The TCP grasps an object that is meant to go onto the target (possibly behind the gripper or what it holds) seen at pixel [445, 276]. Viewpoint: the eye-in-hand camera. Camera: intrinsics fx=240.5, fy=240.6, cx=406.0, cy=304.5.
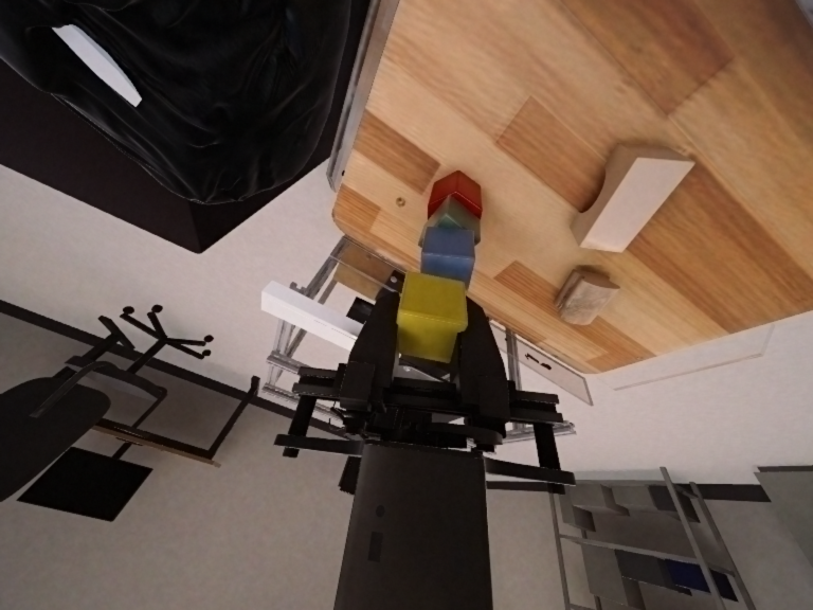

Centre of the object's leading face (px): (430, 297)
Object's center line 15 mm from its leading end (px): (427, 317)
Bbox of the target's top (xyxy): [419, 252, 476, 297]
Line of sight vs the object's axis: 41°
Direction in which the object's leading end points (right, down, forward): [0.14, -0.67, 0.73]
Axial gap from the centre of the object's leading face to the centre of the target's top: 18.0 mm
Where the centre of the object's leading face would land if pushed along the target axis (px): (434, 275)
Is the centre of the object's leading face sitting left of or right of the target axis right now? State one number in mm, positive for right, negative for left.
-6.0
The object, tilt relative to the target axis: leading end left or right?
Left
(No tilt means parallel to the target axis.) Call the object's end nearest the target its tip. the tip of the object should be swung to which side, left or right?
right
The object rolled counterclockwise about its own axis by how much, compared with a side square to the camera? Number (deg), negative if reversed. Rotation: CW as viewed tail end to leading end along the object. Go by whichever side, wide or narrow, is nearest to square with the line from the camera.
-7
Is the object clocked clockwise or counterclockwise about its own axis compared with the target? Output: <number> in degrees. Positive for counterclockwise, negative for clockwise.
-8
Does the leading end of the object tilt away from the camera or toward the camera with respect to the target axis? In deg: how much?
5° away
